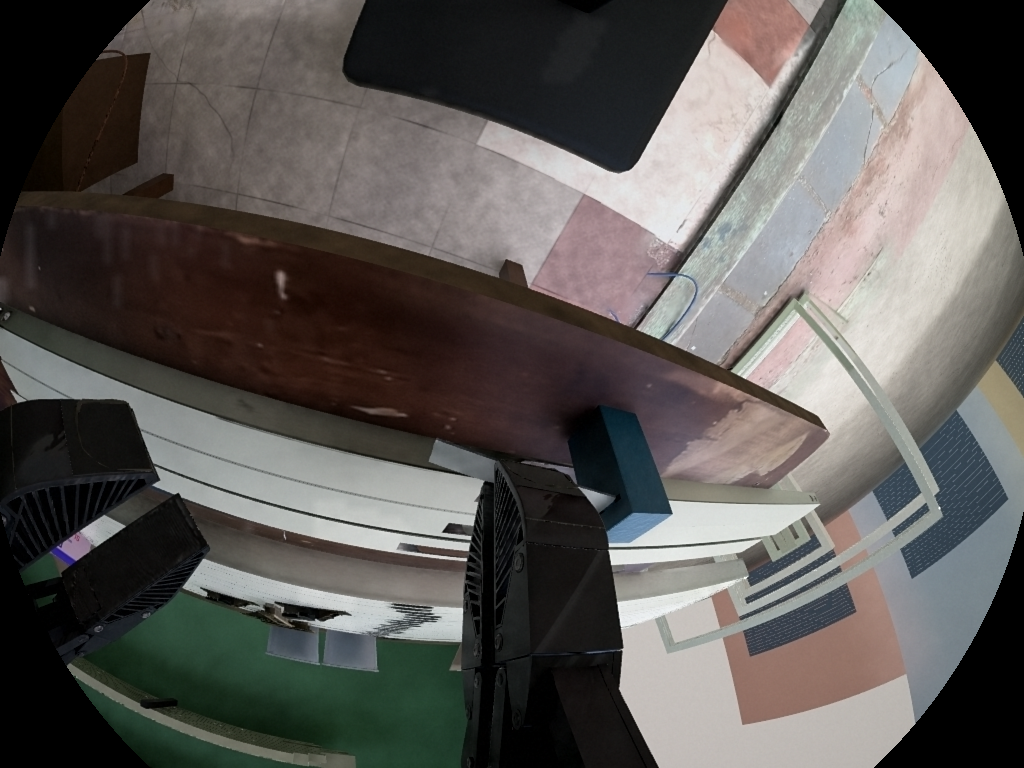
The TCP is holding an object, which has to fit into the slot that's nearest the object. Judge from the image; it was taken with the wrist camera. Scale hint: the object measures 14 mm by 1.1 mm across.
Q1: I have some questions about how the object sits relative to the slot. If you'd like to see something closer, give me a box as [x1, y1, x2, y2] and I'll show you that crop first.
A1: [550, 440, 650, 540]
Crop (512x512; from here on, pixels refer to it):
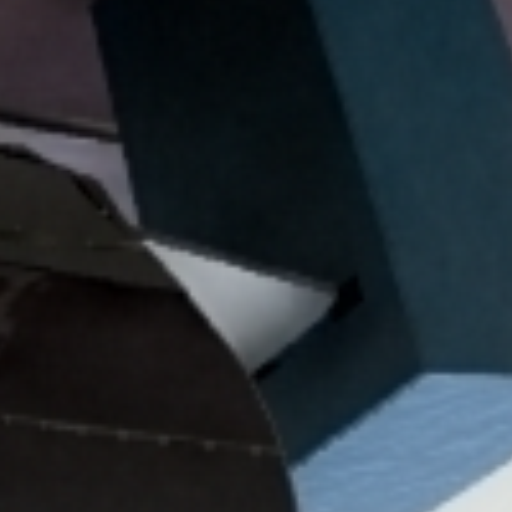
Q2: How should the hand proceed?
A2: Swing the object's tail end 10 degrees toward the bottom of the picture and 9 degrees toward the viewer, pivoting on its leading end. Move the object 2 mm away from the viewer. Then slide it straight in.
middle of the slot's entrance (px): [304, 331]
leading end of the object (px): [294, 335]
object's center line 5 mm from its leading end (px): [242, 321]
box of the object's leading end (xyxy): [248, 286, 342, 380]
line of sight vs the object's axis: 61 degrees
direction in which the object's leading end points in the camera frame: [0.92, 0.35, 0.16]
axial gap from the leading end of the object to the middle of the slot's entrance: 2 mm
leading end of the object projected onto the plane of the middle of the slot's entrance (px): [316, 336]
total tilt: 13 degrees
